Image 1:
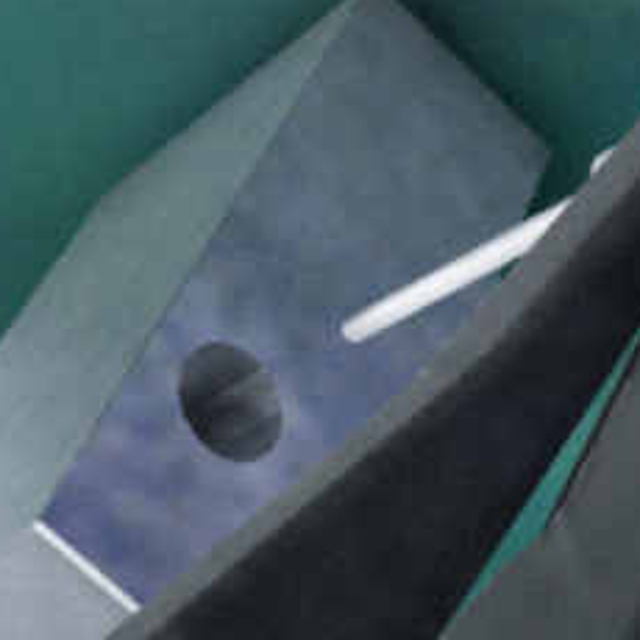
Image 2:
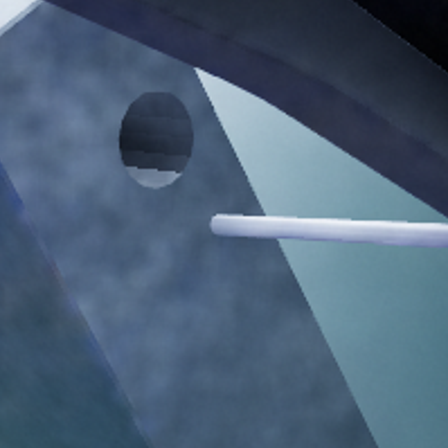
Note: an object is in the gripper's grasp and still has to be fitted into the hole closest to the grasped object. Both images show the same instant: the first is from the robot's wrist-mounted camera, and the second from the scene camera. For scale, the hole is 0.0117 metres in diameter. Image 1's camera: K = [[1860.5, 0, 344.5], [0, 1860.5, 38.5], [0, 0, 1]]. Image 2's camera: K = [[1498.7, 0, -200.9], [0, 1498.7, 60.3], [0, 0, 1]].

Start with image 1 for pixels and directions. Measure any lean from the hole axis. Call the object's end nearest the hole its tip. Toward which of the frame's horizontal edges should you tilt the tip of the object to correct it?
Toward the bottom edge

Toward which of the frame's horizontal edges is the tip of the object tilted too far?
Toward the top edge

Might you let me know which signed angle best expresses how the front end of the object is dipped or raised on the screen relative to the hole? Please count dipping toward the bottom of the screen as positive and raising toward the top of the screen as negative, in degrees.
-2°

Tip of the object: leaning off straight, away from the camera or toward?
Away

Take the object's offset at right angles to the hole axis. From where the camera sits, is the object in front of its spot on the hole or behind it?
behind

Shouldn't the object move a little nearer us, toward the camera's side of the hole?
Yes

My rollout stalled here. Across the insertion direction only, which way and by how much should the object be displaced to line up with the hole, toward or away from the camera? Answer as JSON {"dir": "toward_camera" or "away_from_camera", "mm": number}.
{"dir": "toward_camera", "mm": 9.5}
